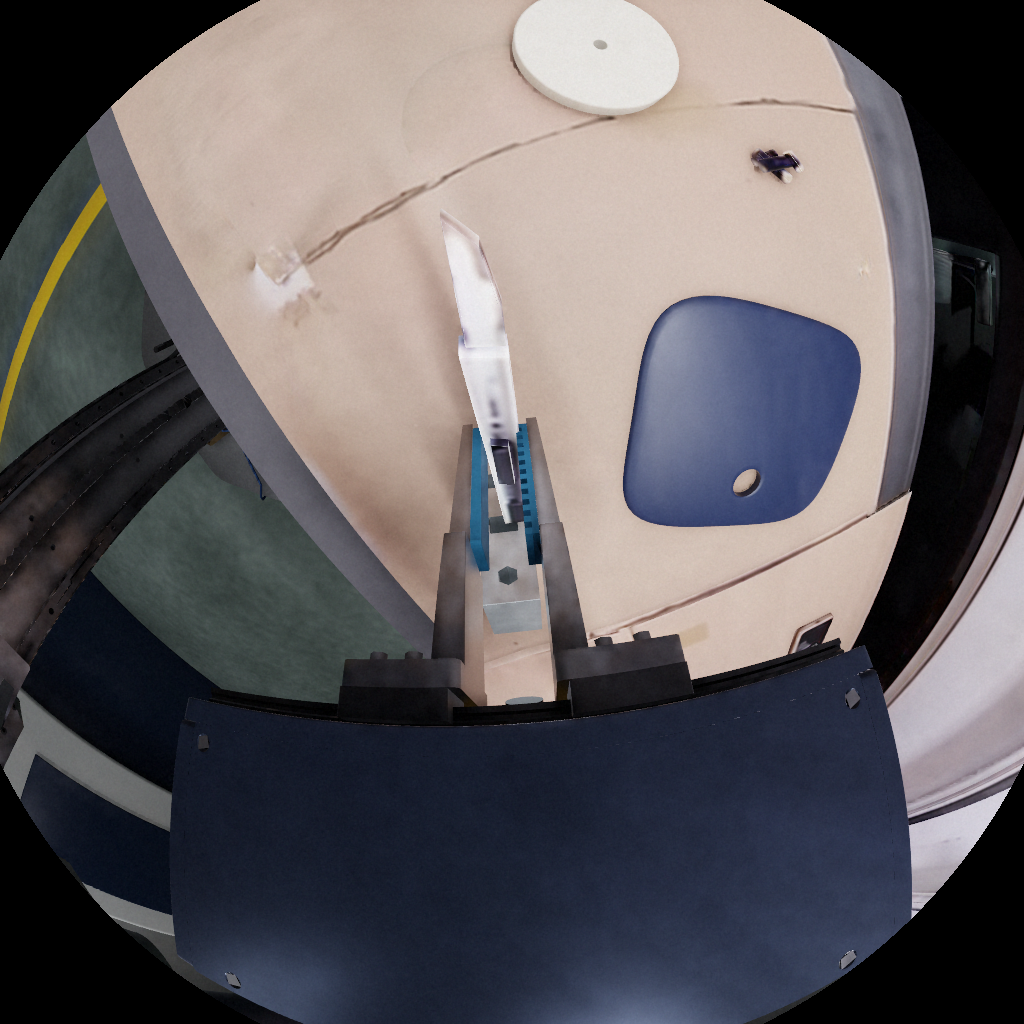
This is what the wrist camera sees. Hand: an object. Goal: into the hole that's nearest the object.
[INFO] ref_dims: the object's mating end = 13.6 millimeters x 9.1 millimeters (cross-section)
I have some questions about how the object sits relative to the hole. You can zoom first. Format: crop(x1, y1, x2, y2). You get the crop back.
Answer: crop(440, 430, 570, 560)
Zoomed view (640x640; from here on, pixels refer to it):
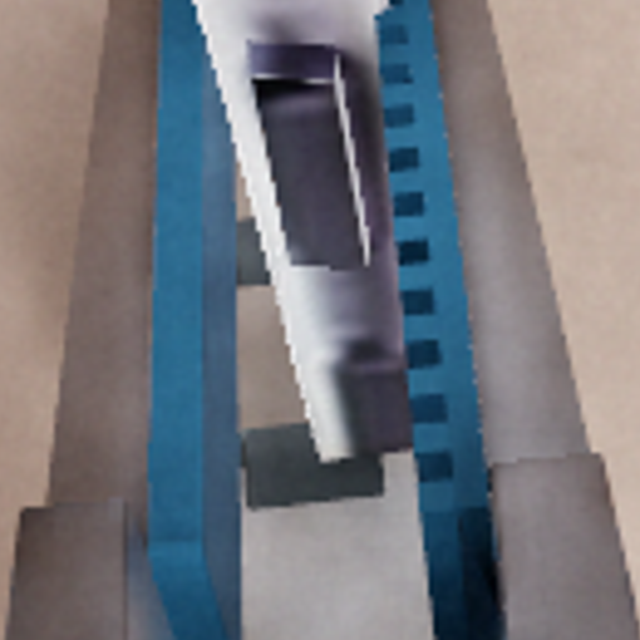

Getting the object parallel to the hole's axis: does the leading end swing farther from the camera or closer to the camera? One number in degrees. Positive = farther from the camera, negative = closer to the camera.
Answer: -14

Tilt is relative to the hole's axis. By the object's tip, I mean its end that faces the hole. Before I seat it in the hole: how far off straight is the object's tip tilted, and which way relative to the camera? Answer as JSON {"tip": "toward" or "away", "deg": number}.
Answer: {"tip": "away", "deg": 14}

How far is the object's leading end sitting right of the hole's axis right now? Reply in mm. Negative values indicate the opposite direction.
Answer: +7.9

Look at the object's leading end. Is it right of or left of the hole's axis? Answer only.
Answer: Right
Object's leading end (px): [378, 421]
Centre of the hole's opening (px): [312, 461]
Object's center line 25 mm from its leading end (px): [362, 327]
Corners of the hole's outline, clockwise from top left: [241, 429], [377, 413], [386, 495], [245, 511]
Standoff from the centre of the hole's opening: 5.7 mm
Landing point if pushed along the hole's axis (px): [382, 450]
